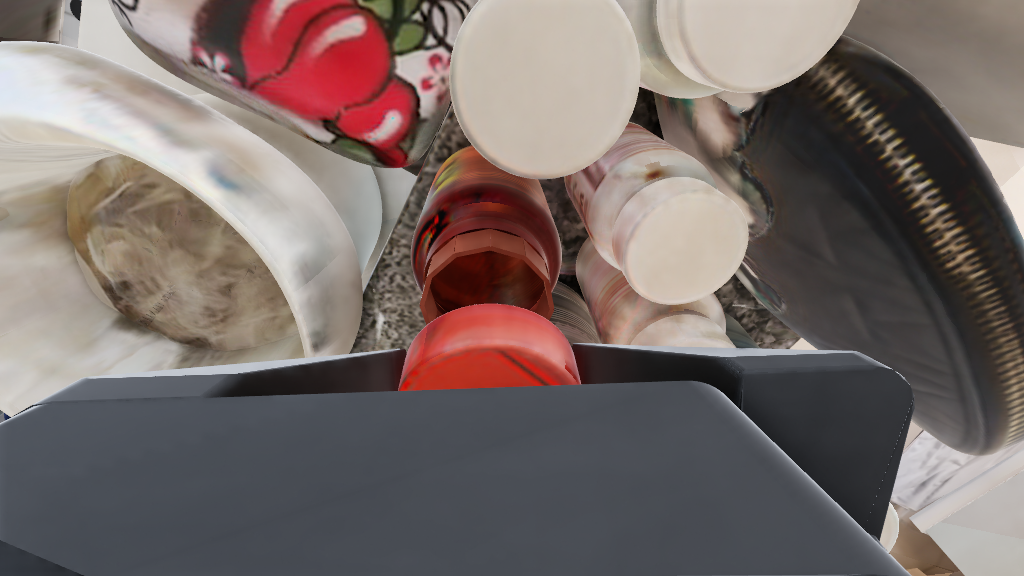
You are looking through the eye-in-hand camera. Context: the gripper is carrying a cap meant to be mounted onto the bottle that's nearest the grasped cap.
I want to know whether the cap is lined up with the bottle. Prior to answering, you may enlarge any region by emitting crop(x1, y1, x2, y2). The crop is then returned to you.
crop(340, 130, 640, 430)
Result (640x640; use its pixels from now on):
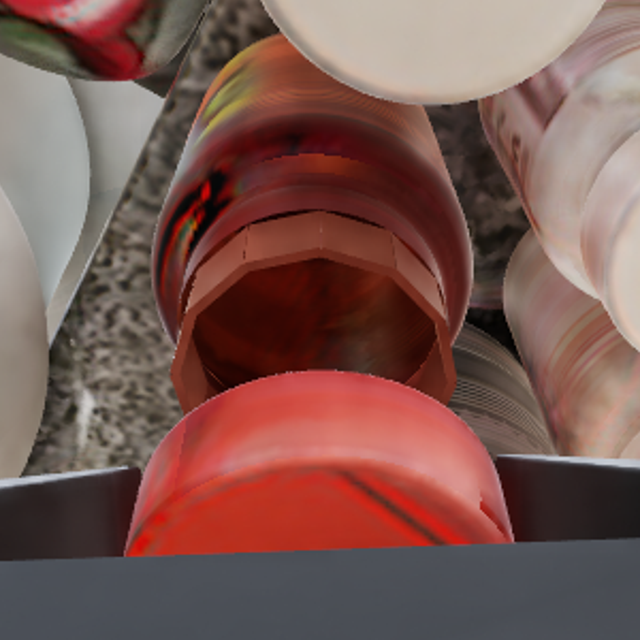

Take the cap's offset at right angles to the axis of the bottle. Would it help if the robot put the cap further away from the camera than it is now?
No

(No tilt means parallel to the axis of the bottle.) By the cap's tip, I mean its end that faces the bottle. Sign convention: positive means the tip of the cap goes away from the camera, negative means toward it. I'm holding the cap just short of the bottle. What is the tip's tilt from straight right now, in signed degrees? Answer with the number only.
-3.4

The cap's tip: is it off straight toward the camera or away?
Toward, by 3.4°.
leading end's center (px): [321, 513]
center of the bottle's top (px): [315, 379]
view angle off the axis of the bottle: 32.4°
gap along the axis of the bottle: 19.9 mm
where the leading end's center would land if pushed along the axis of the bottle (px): [320, 424]
